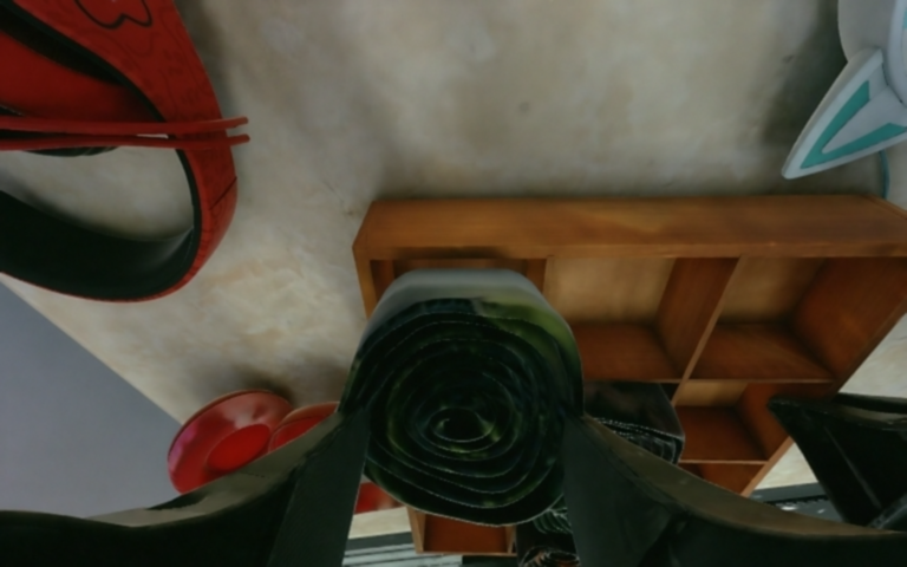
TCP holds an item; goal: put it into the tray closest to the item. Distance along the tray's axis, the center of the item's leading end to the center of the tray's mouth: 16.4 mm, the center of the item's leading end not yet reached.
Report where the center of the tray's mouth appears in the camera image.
(459, 325)
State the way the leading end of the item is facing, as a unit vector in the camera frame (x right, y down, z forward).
[0.03, -0.26, 0.97]
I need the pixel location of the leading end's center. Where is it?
(461, 347)
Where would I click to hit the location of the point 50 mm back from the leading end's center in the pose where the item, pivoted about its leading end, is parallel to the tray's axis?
(460, 443)
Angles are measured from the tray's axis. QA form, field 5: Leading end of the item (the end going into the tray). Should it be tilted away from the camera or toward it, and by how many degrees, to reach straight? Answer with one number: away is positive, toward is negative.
-22°
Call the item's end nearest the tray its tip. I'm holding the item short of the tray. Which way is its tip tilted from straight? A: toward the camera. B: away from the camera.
B
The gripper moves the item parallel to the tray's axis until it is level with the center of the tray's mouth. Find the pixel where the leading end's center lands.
(462, 324)
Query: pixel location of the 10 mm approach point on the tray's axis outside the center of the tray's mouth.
(458, 339)
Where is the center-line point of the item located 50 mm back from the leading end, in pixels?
(459, 405)
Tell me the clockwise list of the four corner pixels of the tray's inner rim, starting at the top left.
(368, 259), (547, 258), (531, 378), (390, 377)
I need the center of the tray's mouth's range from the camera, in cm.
20.5 cm
